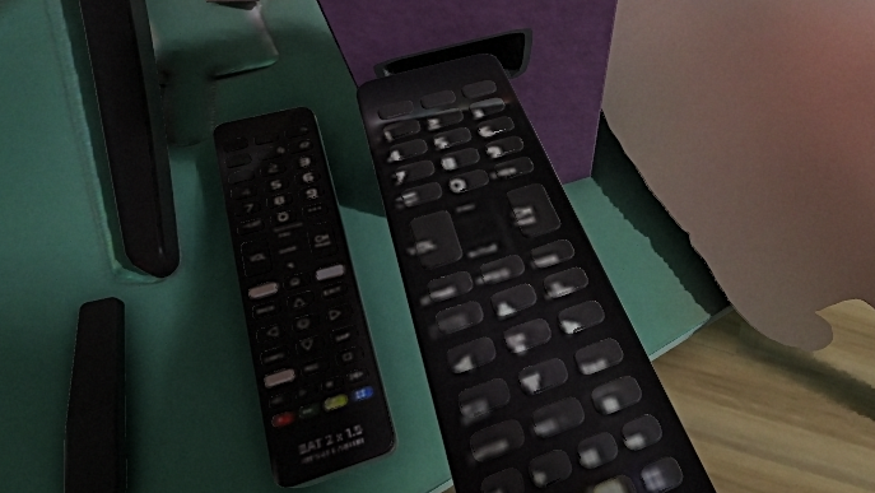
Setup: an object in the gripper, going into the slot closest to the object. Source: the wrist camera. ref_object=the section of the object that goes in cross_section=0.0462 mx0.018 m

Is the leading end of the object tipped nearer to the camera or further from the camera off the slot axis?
Further
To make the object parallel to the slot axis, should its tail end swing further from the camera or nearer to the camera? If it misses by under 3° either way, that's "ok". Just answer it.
Further
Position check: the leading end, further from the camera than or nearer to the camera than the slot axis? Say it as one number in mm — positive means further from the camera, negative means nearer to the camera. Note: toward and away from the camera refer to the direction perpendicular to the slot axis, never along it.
-1
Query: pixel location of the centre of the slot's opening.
[459, 68]
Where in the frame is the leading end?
[431, 86]
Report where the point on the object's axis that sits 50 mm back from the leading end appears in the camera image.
[470, 190]
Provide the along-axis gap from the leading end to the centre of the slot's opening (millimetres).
4 mm
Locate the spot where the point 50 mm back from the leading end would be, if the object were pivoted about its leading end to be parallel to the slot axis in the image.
[478, 212]
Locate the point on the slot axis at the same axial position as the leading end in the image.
[462, 77]
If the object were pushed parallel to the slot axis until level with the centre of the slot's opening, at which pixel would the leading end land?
[428, 77]
